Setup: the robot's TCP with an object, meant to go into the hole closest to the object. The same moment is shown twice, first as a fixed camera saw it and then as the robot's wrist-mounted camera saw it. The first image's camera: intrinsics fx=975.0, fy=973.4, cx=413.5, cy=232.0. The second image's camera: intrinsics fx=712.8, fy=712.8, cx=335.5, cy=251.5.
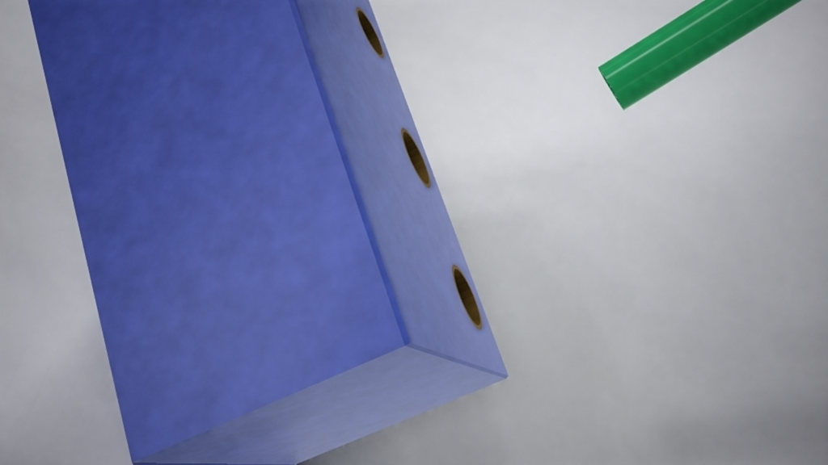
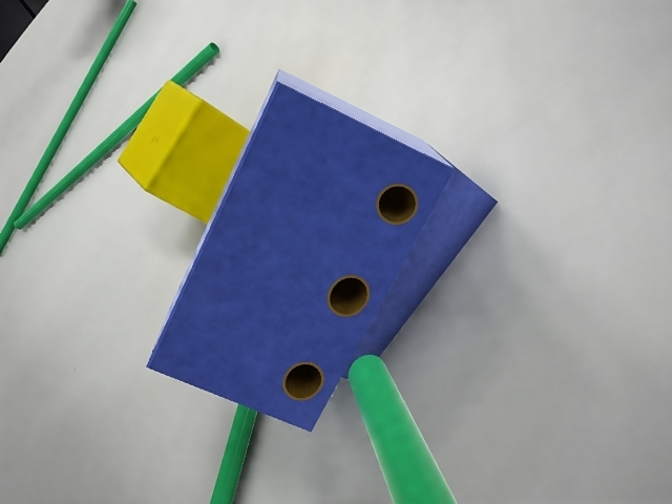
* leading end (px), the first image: (610,88)
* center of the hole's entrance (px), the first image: (416,157)
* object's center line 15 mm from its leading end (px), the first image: (690,40)
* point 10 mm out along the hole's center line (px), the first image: (466,133)
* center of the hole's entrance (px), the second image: (348,296)
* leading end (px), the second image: (367,373)
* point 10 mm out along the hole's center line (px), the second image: (351,311)
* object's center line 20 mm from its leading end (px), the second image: (383,414)
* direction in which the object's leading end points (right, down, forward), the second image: [-0.11, -0.21, 0.97]
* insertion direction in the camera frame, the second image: [-0.07, -0.31, 0.95]
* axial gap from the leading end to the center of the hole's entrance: 35.2 mm
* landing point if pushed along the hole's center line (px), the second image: (352,309)
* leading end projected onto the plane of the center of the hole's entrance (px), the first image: (426,176)
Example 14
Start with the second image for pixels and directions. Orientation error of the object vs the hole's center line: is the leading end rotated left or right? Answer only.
left
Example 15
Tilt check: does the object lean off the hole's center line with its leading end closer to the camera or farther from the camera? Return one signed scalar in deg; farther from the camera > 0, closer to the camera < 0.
5
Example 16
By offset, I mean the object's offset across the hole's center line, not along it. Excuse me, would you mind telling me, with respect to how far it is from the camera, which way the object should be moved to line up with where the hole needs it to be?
Nearer the camera
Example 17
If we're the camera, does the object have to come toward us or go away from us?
toward us
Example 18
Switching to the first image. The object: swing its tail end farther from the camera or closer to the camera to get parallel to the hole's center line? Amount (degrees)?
2° closer
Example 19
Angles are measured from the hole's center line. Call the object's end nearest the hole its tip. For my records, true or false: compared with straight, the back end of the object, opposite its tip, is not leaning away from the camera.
False
